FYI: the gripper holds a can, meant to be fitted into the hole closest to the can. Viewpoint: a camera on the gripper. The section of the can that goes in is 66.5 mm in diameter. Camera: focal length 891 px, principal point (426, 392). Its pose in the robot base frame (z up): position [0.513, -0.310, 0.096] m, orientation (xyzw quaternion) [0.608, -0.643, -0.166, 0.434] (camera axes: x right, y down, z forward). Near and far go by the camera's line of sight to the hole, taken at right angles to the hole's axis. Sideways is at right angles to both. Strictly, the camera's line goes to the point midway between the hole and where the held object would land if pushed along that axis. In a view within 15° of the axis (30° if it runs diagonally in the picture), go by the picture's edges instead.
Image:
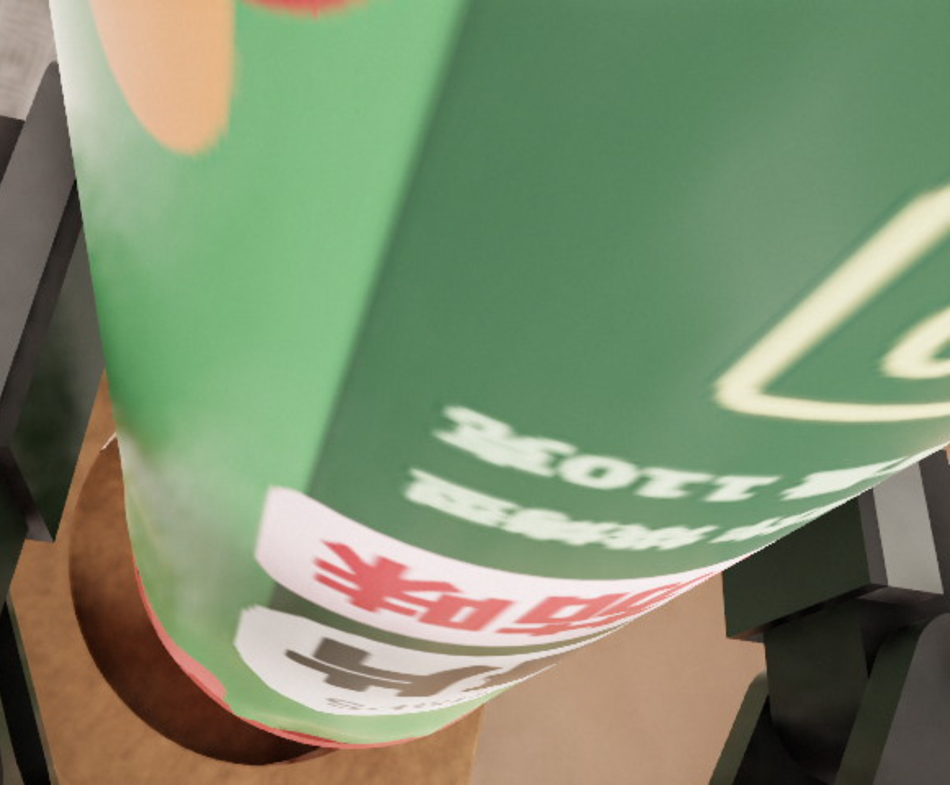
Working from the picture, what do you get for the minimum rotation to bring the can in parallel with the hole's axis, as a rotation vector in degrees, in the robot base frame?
[3, -10, -13]
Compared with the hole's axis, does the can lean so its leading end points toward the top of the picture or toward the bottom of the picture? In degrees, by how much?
13 degrees down
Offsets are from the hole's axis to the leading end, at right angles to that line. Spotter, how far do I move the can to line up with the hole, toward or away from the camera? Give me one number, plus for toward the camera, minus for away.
+4.0 mm
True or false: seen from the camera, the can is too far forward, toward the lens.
False
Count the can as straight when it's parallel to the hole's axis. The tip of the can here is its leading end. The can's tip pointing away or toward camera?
away
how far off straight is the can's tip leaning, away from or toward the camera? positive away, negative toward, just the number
+11°
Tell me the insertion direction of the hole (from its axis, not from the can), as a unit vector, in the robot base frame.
[-0.88, 0.28, -0.38]
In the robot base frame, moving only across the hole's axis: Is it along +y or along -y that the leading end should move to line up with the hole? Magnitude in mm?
4.1 mm +y
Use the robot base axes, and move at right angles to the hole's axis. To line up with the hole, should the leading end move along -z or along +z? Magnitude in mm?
0.1 mm -z
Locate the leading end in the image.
(353, 523)
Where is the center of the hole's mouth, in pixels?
(277, 552)
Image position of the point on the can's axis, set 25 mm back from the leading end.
(385, 460)
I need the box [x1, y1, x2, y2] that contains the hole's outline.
[69, 370, 446, 765]
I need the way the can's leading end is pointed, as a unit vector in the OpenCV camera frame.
[-0.24, 0.46, 0.86]
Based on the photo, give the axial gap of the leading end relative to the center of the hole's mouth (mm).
22.2
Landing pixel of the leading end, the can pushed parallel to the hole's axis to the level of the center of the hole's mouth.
(300, 551)
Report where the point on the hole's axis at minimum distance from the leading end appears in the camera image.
(328, 524)
